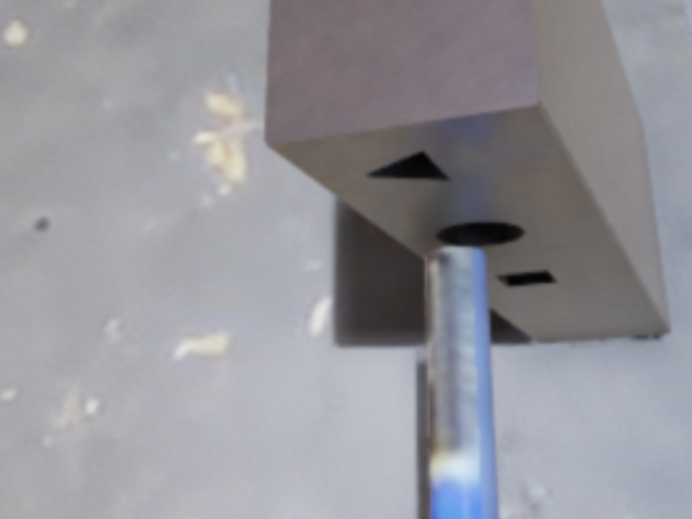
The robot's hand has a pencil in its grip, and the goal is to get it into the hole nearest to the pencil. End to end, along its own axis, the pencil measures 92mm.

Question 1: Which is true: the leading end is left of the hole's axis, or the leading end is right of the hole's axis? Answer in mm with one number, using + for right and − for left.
-3.4
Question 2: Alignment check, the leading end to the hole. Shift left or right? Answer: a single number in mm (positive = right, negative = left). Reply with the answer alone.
3.4
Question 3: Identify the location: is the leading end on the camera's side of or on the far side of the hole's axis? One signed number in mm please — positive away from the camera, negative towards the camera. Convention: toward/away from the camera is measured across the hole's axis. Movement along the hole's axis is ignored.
3.1
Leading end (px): (455, 256)
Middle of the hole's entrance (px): (479, 234)
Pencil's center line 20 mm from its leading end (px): (460, 407)
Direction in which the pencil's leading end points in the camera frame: [-0.01, -0.87, 0.49]
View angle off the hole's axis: 75 degrees
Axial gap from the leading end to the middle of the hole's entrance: 2.1 mm
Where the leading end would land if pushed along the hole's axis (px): (454, 241)
